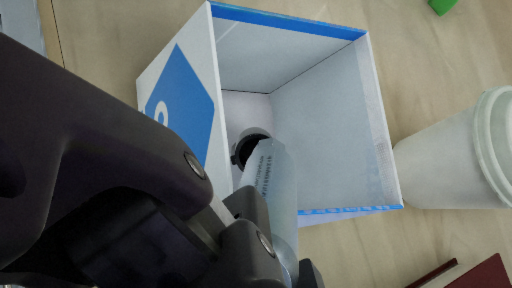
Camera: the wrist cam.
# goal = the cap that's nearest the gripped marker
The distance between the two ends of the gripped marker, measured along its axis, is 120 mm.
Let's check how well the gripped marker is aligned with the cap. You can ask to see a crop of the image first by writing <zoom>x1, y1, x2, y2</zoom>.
<zoom>230, 100, 340, 210</zoom>
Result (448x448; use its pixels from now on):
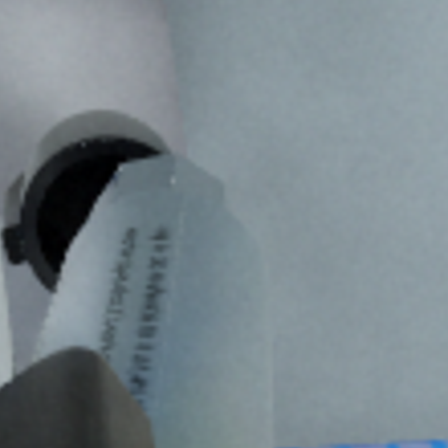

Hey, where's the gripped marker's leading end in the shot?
[163, 222]

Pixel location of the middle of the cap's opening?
[108, 225]

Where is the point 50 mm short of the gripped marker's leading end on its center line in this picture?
[138, 363]

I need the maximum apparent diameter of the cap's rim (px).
144 px

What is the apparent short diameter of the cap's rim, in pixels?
140 px

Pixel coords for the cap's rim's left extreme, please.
[35, 226]

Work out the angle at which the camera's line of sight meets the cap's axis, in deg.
10°

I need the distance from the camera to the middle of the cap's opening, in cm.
24.9 cm

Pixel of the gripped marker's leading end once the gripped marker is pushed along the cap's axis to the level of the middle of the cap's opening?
[153, 192]

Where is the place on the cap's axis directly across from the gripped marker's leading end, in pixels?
[114, 257]

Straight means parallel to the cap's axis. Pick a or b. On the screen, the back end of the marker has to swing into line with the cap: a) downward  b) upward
b

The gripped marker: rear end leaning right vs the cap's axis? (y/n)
no

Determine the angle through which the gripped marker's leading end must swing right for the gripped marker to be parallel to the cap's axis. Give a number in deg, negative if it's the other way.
-6

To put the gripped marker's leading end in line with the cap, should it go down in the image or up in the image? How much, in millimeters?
down, 4.1 mm
